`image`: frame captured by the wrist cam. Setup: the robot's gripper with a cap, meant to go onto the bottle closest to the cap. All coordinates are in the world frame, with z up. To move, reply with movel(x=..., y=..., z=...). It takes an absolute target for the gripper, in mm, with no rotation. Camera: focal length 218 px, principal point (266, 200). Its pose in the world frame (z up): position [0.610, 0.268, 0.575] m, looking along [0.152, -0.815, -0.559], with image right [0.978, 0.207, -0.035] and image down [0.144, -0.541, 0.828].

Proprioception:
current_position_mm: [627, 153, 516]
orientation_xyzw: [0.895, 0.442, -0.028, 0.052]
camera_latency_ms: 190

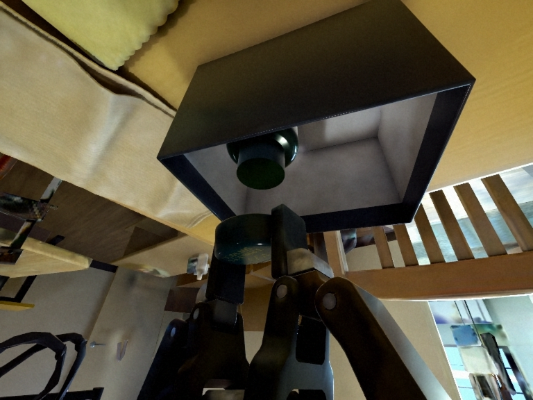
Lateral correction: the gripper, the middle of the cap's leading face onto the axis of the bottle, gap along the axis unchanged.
movel(x=630, y=159, z=516)
